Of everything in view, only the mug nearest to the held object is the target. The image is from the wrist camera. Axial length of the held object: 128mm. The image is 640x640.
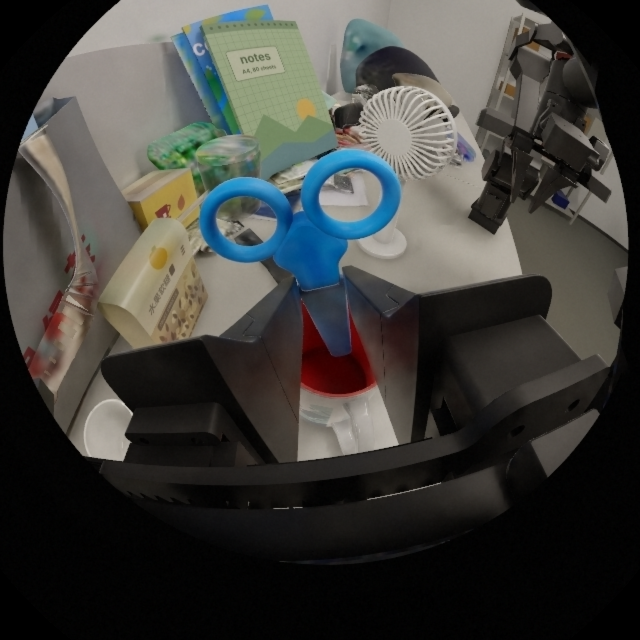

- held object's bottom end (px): (341, 352)
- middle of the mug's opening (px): (336, 337)
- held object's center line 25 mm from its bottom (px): (336, 334)
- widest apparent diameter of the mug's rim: 117 px
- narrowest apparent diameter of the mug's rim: 102 px
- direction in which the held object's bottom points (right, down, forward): [0.19, 0.50, 0.85]
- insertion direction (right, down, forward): [-0.05, 0.54, 0.84]
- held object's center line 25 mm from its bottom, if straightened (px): (347, 332)
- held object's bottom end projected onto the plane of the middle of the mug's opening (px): (341, 352)
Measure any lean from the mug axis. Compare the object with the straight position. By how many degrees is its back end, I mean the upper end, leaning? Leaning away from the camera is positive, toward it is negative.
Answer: -5.8°
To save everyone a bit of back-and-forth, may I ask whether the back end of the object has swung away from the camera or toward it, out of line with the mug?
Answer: Toward
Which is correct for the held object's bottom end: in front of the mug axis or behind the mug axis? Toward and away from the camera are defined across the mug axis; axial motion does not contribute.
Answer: in front
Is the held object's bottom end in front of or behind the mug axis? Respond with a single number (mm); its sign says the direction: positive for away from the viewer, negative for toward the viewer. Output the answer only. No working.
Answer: -10.1
